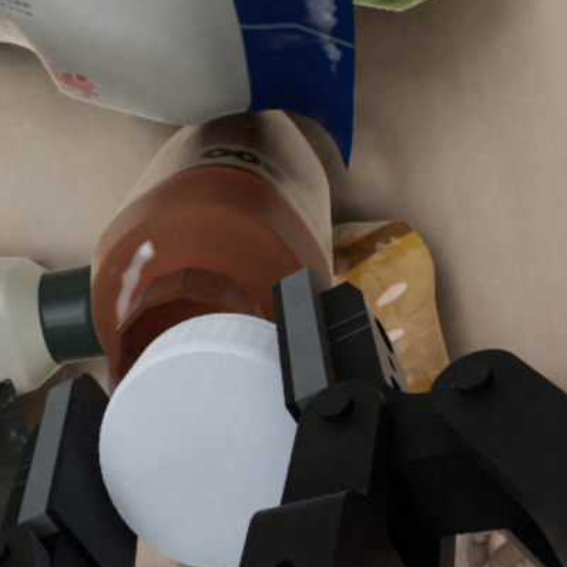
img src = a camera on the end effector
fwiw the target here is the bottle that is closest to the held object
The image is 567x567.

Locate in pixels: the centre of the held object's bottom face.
[232, 416]
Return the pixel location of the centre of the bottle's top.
[186, 366]
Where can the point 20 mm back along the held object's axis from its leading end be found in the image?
[213, 460]
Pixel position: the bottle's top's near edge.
[204, 294]
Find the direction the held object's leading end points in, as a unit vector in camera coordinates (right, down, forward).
[0.19, -0.17, 0.97]
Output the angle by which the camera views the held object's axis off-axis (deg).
22°
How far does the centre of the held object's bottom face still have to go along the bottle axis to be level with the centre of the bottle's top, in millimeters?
36 mm
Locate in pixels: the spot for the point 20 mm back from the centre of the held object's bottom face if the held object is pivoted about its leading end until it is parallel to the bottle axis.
[221, 470]
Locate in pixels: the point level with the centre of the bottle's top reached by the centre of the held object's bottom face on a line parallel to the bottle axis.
[246, 342]
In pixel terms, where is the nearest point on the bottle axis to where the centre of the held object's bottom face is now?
[162, 443]
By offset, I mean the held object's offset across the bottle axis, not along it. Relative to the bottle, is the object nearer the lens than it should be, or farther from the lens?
Nearer
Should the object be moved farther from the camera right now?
Yes
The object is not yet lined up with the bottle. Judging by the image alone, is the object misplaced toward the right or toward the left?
Toward the right
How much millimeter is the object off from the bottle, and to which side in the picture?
11 mm to the right
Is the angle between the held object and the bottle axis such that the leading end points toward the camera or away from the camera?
Away
